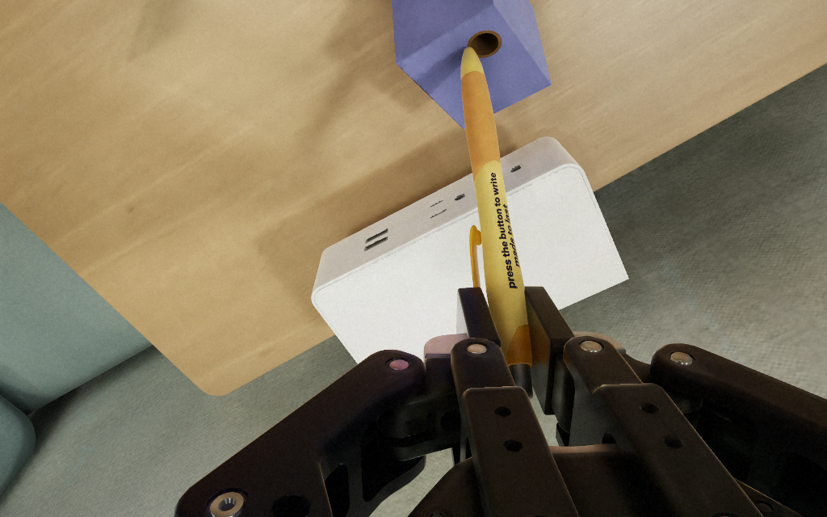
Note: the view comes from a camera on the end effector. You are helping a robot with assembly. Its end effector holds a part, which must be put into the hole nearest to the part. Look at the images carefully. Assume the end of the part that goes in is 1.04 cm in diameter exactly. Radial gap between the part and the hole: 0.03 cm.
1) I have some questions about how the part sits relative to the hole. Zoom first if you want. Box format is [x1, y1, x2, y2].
[420, 20, 540, 140]
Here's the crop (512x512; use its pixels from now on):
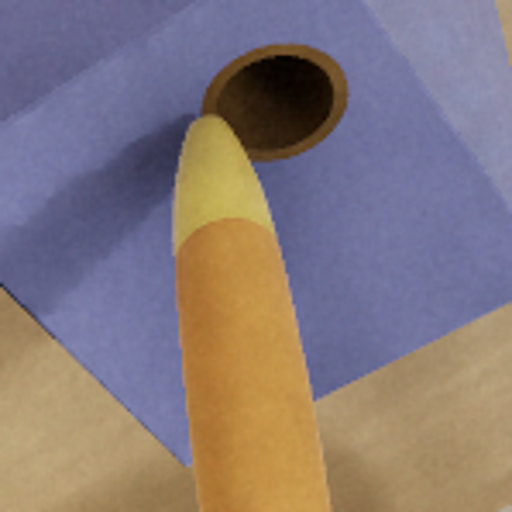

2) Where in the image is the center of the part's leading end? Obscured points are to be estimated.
(207, 131)

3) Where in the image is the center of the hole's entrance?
(274, 104)

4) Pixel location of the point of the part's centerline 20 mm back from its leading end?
(230, 289)

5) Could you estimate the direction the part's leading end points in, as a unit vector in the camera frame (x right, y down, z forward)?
[-0.06, -0.87, 0.48]

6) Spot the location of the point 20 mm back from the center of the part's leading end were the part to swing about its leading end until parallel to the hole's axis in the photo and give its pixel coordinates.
(232, 294)

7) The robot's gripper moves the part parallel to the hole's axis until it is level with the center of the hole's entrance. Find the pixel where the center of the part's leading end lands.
(205, 115)

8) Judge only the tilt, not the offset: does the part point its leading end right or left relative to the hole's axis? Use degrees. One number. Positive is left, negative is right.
-0.1
